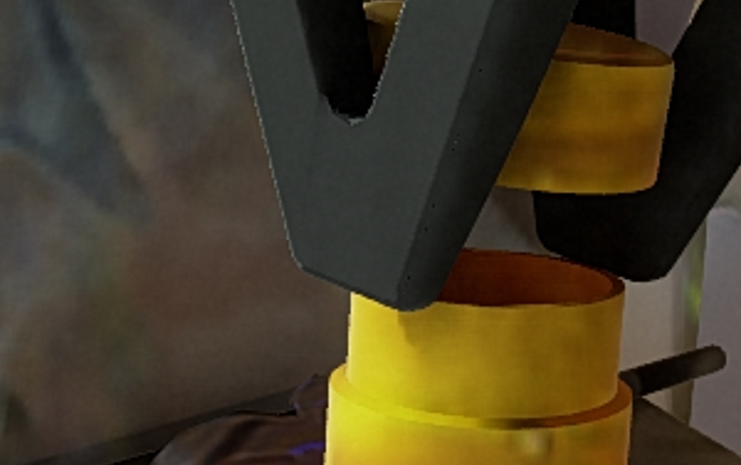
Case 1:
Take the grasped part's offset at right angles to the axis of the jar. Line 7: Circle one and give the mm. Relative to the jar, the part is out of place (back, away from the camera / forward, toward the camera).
Forward, toward the camera, 2.1 mm
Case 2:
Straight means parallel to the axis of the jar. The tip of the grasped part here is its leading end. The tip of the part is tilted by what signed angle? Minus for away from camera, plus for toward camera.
-2°
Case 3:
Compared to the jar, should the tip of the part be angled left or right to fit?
Right.
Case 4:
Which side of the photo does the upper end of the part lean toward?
The right.
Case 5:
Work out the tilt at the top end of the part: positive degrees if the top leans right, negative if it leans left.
+5°
